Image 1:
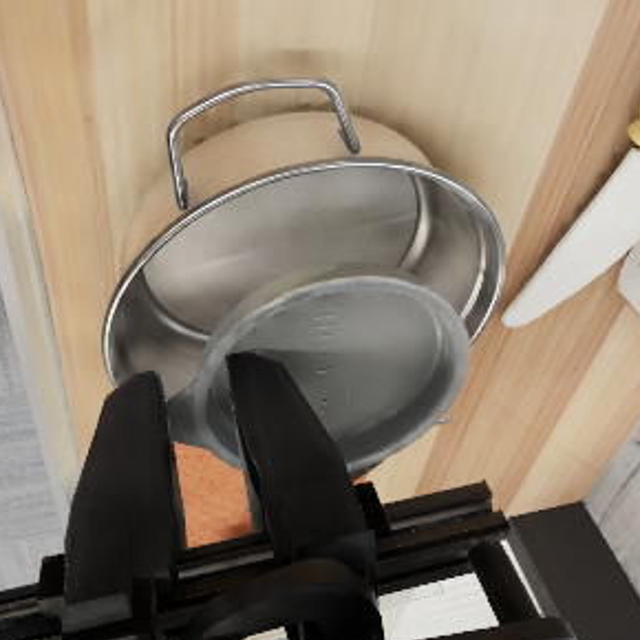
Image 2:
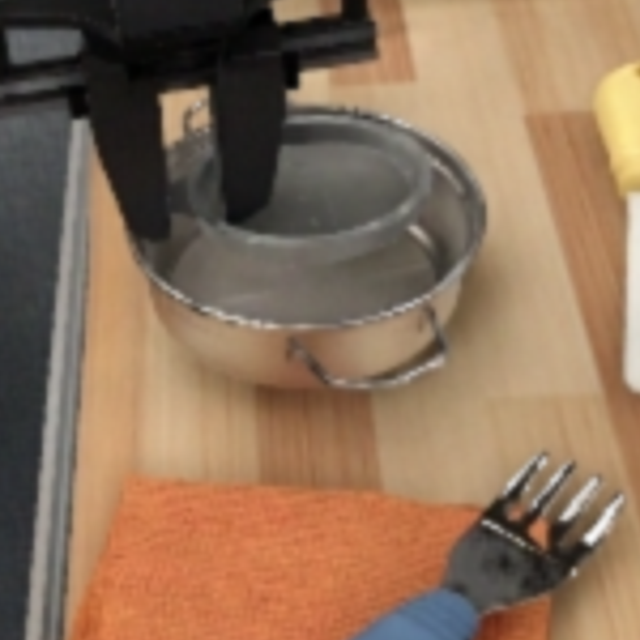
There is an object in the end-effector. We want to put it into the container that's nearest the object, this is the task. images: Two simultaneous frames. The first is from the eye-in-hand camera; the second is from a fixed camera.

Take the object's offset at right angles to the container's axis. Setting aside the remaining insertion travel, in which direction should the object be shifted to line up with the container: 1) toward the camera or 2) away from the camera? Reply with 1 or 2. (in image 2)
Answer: 2
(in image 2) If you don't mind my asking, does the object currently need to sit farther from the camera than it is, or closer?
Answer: farther
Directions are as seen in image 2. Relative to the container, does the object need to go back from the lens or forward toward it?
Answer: Back from the lens, 5.2 mm.
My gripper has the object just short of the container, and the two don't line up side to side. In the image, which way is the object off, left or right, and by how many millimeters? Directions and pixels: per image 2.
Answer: Right, 1.9 mm
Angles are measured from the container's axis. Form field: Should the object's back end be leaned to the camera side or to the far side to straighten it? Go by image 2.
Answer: The back end should be leaned 6° to the camera side.
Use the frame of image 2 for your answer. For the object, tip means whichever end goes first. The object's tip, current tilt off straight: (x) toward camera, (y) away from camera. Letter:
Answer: x
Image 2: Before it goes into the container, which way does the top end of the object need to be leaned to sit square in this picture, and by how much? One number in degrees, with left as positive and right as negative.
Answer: -3°
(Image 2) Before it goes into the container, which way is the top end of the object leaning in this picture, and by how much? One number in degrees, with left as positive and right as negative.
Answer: 3°
